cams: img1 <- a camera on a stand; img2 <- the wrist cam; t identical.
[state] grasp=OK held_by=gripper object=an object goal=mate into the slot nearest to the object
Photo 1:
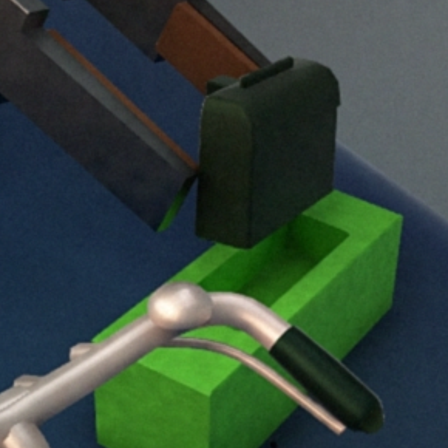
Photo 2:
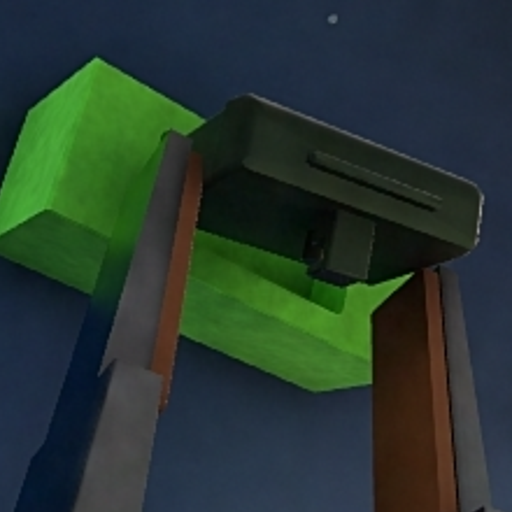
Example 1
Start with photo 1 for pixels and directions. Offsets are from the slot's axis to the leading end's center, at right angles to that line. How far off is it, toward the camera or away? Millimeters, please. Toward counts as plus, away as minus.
-4.3 mm
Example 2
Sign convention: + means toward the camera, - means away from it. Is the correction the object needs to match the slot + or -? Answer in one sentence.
The correction is +.
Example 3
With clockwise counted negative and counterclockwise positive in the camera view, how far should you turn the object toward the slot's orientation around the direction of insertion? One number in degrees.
-5°
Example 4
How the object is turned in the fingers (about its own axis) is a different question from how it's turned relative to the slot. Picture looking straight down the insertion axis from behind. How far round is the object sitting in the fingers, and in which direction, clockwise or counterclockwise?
7° counterclockwise
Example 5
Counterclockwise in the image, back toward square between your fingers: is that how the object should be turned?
No
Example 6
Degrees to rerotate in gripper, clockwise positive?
+7°
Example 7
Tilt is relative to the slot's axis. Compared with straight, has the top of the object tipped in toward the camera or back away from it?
It has tipped 10 degrees back away from the camera.
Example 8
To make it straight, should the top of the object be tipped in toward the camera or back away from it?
It should be tipped 10 degrees in toward the camera.
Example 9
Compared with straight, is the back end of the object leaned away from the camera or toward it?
Away from the camera
